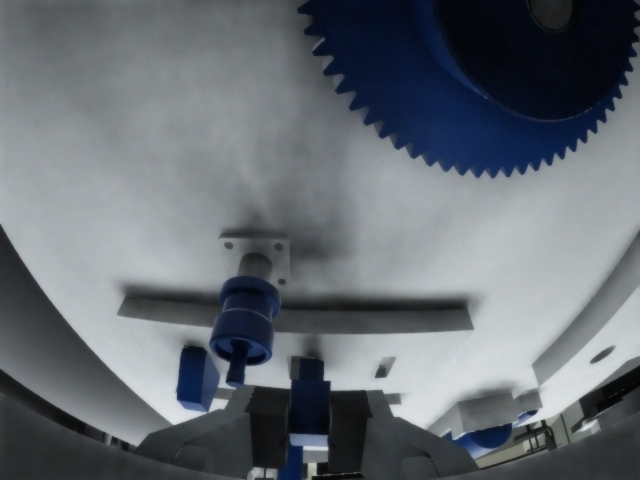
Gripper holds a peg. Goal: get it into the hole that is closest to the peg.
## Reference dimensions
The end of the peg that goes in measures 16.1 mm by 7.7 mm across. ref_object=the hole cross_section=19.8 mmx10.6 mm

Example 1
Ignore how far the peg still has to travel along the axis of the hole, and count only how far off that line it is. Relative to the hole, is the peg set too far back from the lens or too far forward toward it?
Too far forward toward the lens, 3.1 mm.
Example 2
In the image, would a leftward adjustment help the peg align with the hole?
Yes
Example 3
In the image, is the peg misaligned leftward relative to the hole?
No
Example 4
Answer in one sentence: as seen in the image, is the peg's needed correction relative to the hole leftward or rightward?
Its needed correction is leftward.
